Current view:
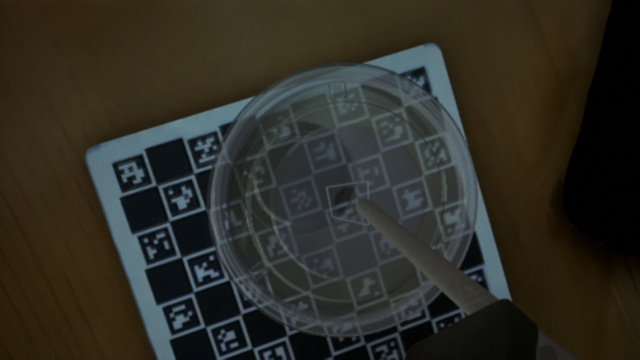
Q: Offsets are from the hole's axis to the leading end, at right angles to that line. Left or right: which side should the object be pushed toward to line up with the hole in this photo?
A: left
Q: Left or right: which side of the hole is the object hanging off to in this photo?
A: right
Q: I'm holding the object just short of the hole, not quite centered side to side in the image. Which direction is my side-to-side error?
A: Rightward.
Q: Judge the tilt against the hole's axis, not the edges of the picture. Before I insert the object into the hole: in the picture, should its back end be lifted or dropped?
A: Lifted
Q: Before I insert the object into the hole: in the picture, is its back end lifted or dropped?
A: Dropped
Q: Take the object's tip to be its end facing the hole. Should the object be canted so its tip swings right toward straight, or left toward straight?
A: Left
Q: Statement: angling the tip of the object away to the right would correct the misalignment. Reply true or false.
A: false
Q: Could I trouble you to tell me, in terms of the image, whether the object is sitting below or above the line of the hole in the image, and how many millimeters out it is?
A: Below, 1.3 mm
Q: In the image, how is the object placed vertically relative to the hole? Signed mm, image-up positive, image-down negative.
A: -1.3 mm
